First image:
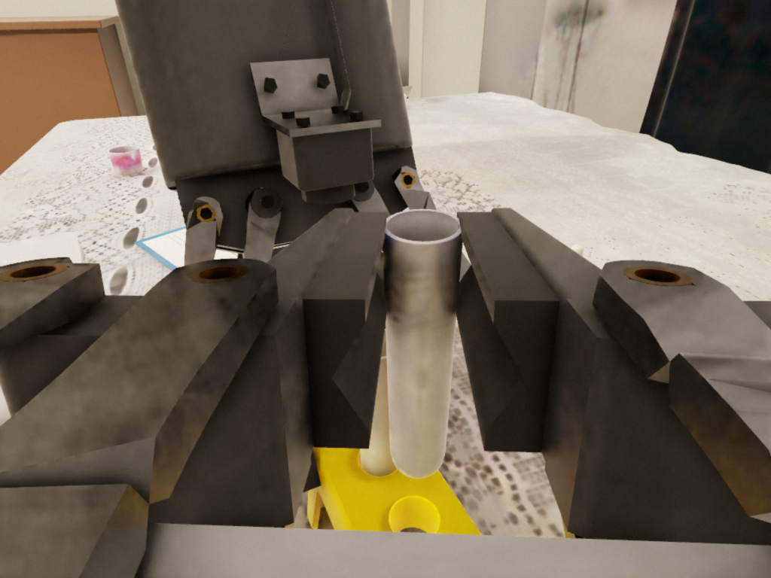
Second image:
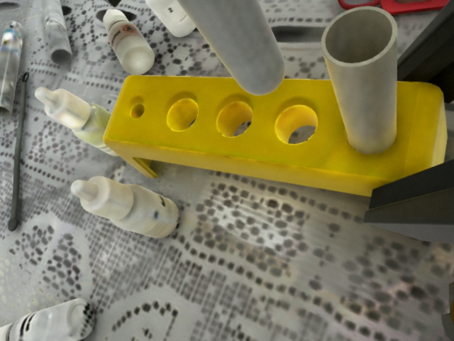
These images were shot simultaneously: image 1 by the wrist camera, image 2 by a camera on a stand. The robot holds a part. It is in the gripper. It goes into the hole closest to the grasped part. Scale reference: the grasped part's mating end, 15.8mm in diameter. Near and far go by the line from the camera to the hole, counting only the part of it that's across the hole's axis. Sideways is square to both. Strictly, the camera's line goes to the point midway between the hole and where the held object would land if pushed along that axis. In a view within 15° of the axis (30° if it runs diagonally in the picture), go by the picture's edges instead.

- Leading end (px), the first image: (417, 462)
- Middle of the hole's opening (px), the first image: (414, 518)
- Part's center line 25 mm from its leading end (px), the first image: (418, 401)
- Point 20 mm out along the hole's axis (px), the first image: (416, 478)
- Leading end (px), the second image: (265, 79)
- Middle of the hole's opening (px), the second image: (295, 124)
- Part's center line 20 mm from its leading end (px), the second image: (241, 38)
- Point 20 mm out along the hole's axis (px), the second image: (280, 99)
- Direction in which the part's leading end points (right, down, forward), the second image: [0.42, 0.35, 0.84]
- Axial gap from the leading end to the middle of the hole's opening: 30.5 mm
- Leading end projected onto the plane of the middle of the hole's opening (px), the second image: (291, 121)
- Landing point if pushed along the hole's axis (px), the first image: (414, 524)
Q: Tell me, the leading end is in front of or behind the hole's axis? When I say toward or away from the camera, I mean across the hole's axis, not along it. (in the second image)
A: Behind
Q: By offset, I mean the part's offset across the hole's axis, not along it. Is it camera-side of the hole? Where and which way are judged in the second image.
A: No.
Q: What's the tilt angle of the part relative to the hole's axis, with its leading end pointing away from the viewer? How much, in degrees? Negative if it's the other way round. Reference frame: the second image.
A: -1.5
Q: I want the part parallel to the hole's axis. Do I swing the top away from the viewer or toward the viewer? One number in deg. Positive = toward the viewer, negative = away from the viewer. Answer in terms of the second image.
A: 1.5
